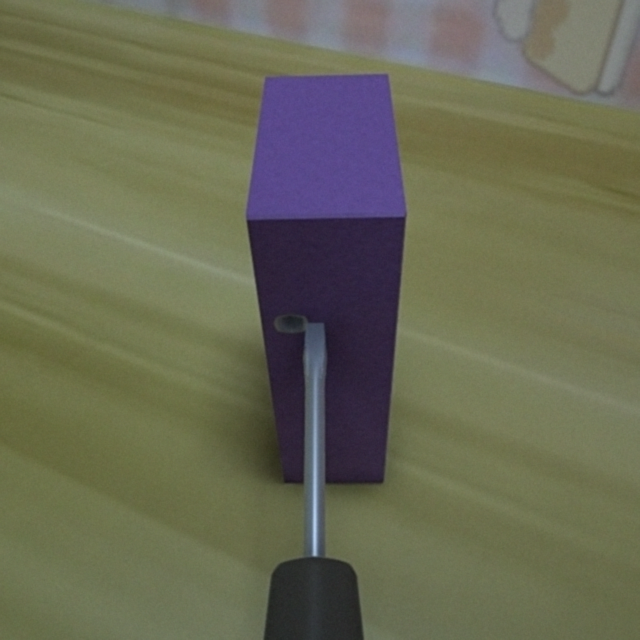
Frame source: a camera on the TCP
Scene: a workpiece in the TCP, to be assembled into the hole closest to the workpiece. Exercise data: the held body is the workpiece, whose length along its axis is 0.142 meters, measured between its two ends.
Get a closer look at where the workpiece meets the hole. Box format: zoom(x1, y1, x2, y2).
zoom(200, 260, 410, 470)
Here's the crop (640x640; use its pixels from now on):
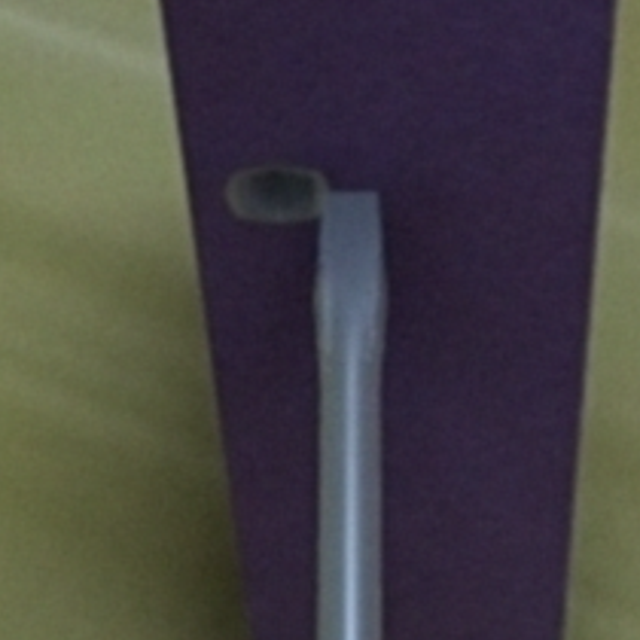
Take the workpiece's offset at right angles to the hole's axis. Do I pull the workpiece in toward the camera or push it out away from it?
Push it out away from the camera, 2.8 mm.
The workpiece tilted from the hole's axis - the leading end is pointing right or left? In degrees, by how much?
left, 1 degree
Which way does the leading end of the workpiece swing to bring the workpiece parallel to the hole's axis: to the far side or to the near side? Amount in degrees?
far side, 6 degrees
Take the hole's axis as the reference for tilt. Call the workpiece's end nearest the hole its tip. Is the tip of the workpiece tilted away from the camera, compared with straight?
No
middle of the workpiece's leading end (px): (351, 195)
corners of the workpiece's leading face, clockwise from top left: (322, 191), (379, 189), (379, 199), (323, 200)
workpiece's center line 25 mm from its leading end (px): (349, 555)
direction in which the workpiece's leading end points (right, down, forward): [0.00, -0.80, 0.60]
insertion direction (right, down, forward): [0.01, -0.73, 0.68]
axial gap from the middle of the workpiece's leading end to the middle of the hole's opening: 2.3 mm
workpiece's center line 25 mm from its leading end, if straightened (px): (344, 531)
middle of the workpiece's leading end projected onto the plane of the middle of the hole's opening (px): (351, 168)
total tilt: 6 degrees
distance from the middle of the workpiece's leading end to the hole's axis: 5.4 mm
